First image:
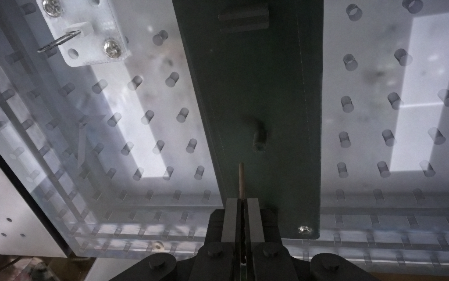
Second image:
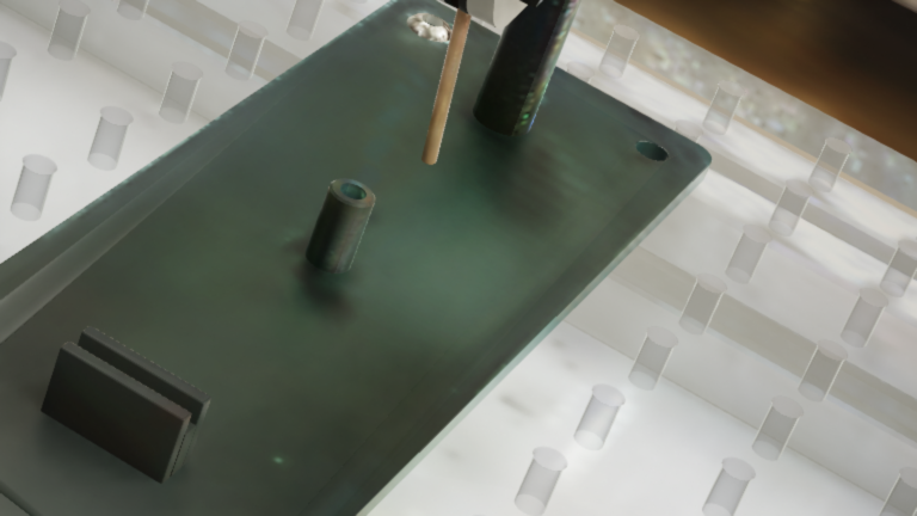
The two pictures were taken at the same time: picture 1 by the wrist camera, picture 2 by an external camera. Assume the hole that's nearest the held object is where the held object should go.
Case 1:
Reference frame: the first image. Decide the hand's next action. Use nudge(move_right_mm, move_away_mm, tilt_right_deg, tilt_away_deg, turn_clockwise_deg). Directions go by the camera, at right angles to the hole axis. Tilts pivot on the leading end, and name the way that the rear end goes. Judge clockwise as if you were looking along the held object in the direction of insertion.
nudge(8.6, -4.6, -7, 1, 0)
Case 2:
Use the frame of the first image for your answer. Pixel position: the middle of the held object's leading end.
x=241, y=163
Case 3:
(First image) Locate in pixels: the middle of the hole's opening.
x=259, y=148
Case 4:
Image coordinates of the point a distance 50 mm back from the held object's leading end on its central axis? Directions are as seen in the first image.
x=242, y=241
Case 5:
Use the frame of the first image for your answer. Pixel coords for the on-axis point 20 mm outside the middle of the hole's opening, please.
x=256, y=171
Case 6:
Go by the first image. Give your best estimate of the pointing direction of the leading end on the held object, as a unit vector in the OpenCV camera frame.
[0.04, -0.59, 0.81]
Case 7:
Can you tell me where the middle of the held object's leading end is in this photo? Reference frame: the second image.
x=428, y=161
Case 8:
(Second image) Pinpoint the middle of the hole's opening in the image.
x=353, y=191
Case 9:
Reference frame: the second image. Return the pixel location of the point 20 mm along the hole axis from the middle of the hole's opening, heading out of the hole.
x=390, y=90
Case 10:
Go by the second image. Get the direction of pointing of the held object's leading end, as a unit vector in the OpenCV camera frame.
[-0.22, 0.86, 0.47]
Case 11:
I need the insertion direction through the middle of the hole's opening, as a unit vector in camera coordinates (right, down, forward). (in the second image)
[-0.32, 0.80, 0.51]
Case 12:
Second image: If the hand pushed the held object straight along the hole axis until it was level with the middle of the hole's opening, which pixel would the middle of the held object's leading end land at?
x=408, y=213
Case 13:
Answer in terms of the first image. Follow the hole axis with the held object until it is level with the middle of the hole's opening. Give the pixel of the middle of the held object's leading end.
x=243, y=152
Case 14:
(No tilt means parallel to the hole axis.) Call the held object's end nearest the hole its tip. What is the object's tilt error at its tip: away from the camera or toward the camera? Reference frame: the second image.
The tip is off by 3.1° toward the camera.
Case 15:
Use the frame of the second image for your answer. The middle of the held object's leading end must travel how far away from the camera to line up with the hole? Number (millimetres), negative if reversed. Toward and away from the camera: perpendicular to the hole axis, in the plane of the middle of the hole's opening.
0
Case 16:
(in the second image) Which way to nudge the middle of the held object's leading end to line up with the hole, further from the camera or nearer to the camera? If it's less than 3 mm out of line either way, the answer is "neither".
neither
